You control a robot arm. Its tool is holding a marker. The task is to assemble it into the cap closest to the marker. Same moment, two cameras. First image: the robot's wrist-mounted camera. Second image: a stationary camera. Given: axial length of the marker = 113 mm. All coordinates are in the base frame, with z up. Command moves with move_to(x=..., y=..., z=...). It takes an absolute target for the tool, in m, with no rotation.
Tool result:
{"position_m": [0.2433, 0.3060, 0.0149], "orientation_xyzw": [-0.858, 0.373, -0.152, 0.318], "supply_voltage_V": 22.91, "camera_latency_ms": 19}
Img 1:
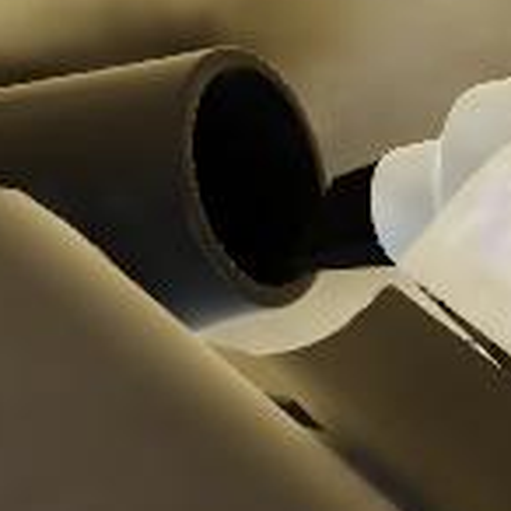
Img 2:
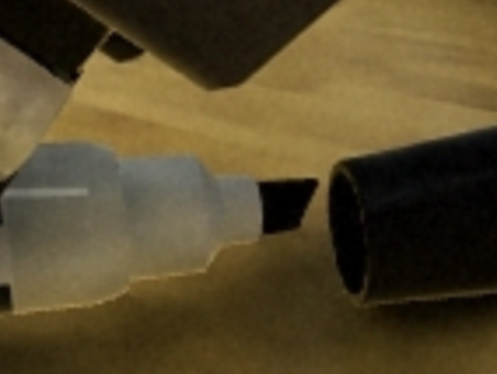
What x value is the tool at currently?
0.2433 m
